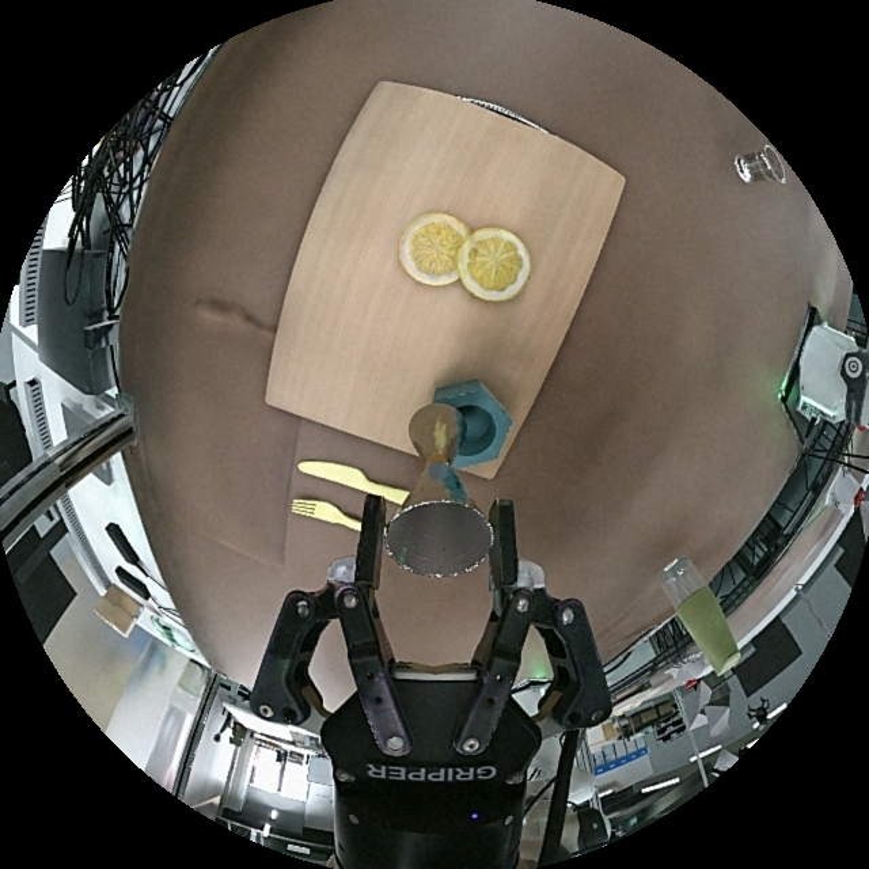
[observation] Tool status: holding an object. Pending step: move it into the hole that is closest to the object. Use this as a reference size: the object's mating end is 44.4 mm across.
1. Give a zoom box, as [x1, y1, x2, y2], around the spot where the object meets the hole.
[320, 330, 560, 570]
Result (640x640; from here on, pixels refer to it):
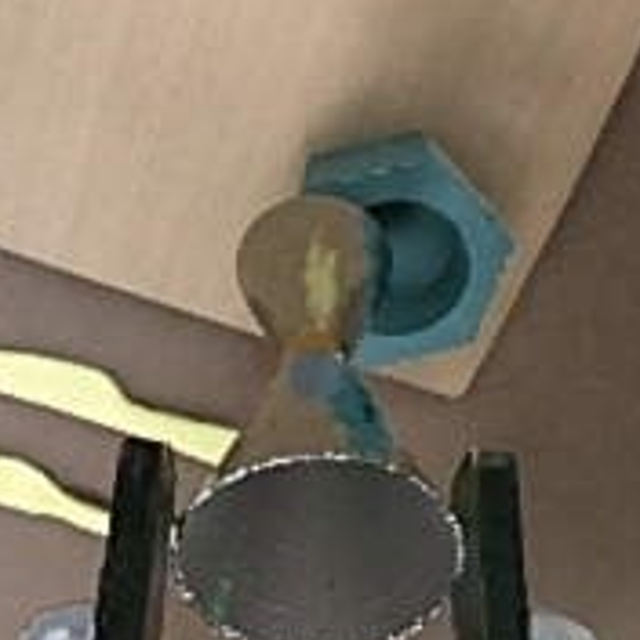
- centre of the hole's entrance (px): (396, 270)
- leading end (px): (314, 269)
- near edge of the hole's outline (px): (388, 200)
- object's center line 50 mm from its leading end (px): (315, 361)
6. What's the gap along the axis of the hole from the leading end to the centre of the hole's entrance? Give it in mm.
Unclear at this size: probably 0 to 24 mm. A closer look would settle it.
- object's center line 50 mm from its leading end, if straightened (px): (316, 361)
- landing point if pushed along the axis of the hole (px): (314, 251)
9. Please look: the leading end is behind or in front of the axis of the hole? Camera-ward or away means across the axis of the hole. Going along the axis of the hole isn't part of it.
in front
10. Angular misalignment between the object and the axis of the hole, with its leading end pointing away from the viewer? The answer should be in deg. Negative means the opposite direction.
0.1
